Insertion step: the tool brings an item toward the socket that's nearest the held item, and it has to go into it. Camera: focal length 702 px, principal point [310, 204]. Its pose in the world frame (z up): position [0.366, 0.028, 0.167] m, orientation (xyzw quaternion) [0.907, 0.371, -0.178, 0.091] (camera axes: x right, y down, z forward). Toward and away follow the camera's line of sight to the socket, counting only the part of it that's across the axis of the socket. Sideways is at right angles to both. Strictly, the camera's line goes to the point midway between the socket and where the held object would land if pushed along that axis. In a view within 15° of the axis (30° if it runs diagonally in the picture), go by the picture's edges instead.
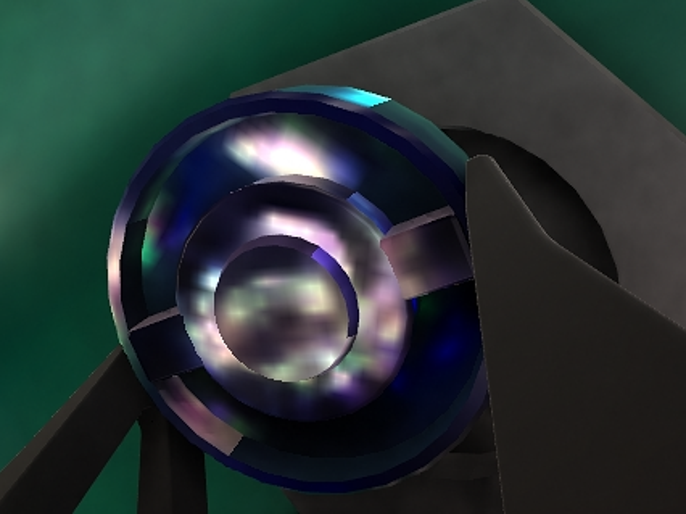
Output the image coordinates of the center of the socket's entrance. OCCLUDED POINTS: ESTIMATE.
[427, 302]
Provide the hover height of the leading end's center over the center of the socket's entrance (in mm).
16.2 mm
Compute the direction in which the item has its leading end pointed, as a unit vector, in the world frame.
[-0.18, 0.07, -0.98]
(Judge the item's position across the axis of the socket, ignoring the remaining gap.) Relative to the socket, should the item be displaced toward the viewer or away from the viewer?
Toward the viewer
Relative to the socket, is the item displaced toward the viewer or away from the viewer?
Away from the viewer
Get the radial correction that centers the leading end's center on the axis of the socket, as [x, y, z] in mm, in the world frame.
[15.9, 4.9, 0.0]
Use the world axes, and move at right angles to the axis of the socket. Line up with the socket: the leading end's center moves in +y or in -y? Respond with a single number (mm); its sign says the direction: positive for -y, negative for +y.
-4.9
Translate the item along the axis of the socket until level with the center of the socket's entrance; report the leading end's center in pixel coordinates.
[354, 259]
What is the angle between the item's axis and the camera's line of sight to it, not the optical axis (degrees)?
25°
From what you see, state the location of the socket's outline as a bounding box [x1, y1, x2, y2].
[269, 125, 620, 479]
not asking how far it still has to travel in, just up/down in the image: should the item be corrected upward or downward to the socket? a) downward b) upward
a
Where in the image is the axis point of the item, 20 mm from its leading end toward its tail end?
[286, 308]
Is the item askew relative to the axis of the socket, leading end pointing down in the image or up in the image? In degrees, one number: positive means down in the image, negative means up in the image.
-11
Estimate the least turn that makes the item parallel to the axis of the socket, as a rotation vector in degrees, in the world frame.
[-4, -11, 0]
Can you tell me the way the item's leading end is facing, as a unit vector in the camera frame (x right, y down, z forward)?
[0.31, -0.21, 0.93]
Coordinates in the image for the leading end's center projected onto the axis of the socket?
[405, 318]
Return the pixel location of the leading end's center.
[324, 269]
